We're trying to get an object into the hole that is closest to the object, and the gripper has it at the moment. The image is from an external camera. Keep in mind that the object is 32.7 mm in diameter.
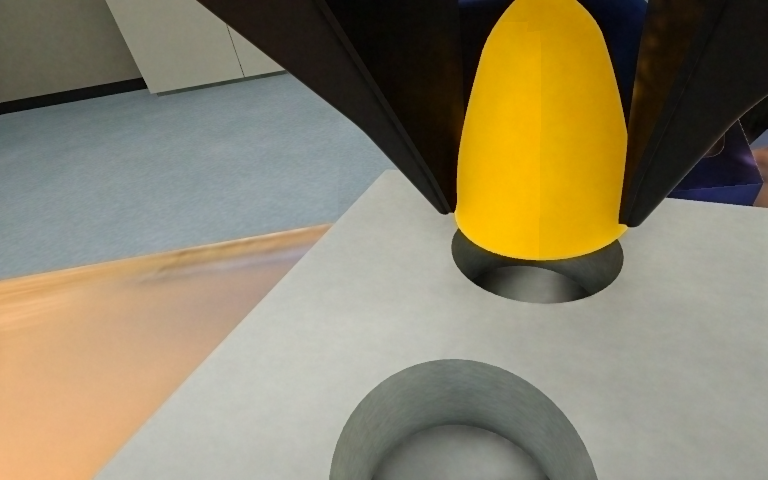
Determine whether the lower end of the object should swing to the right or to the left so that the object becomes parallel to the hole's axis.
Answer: left
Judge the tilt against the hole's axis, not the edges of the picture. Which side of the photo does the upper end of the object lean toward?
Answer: The left.
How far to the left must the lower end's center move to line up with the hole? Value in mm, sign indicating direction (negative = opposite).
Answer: 0.4
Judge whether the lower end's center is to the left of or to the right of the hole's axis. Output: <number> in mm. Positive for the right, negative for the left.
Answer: 0.4
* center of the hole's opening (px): [532, 245]
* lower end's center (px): [537, 208]
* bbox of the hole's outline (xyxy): [451, 202, 623, 303]
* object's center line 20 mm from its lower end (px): [538, 111]
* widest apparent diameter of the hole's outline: 173 px
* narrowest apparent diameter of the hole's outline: 101 px
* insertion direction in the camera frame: [0.15, 0.79, 0.59]
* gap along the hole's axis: 9.2 mm
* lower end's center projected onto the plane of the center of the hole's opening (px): [534, 244]
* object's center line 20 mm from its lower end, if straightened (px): [547, 110]
